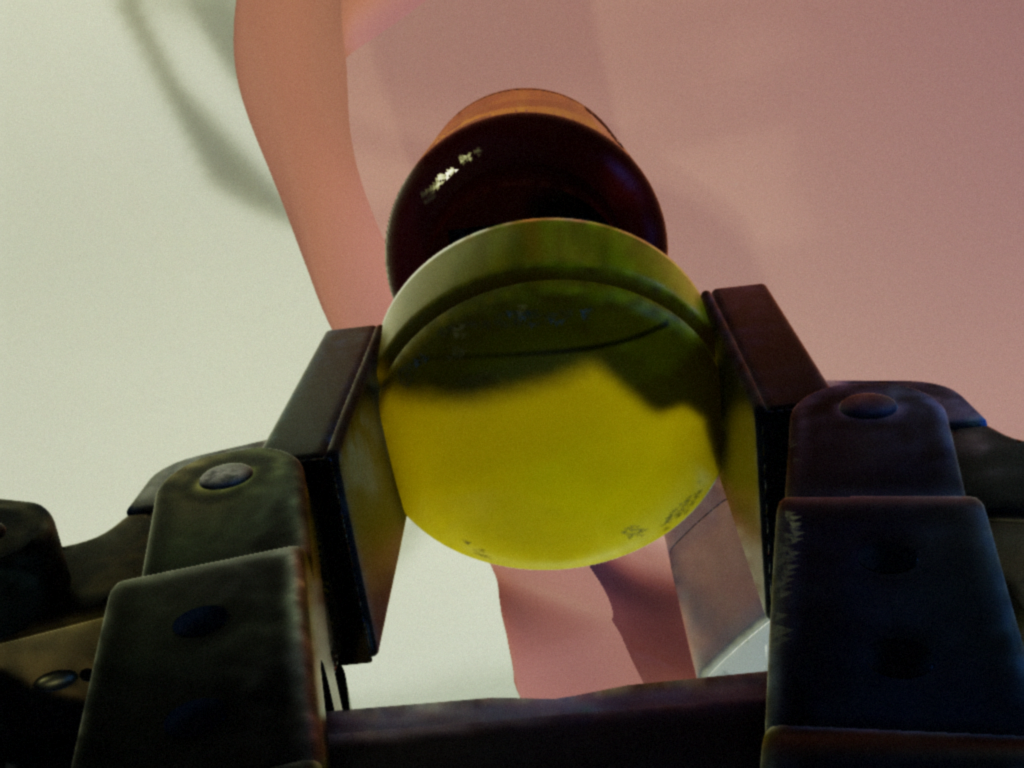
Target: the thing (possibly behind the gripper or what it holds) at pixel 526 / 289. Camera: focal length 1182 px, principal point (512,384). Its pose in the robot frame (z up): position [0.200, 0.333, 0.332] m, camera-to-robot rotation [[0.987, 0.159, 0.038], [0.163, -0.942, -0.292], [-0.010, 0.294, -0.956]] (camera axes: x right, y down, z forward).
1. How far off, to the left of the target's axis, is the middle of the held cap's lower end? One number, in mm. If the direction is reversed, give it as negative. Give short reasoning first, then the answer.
Leading end at (545,367), target at (526,289)
Gap along the axis ≈ 41.2 mm
Pushed straight on, it lands at (541,291)
Its miss has a component of 14.7 px to the right
Scale that way ≈ 6.6 px/mm
Offset = 14.7 / 6.6 = 2.2 mm
So: -2.2
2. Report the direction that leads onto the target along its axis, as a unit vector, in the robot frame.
[0.00, 0.00, -1.00]
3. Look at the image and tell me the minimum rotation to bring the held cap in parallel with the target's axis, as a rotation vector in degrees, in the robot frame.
[-19, -6, 0]
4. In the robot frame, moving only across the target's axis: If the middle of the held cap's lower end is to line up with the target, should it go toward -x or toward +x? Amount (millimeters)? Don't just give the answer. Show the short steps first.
Move to the right ≈ -2.2 mm, along [0.99, 0.16, 0.00]
Move toward the bottom of the picture ≈ -0.3 mm, along [0.16, -0.99, 0.00]
x: -2.2 × 0.99 + -0.3 × 0.16 = -2.2 mm
So: 2.2 mm -x
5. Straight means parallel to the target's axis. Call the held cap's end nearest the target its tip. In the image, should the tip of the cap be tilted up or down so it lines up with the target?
down
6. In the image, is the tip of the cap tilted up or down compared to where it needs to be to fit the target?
up
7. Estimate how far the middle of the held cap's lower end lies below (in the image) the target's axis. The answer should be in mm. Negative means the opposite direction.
0.3
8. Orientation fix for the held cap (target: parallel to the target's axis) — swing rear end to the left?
Yes
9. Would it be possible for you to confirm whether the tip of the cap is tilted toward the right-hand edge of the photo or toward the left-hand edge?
It is tilted toward the left-hand edge.
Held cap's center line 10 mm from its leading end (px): (551,420)
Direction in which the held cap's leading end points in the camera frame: [-0.04, -0.59, 0.80]
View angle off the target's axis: 13°
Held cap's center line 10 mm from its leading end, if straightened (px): (547,393)
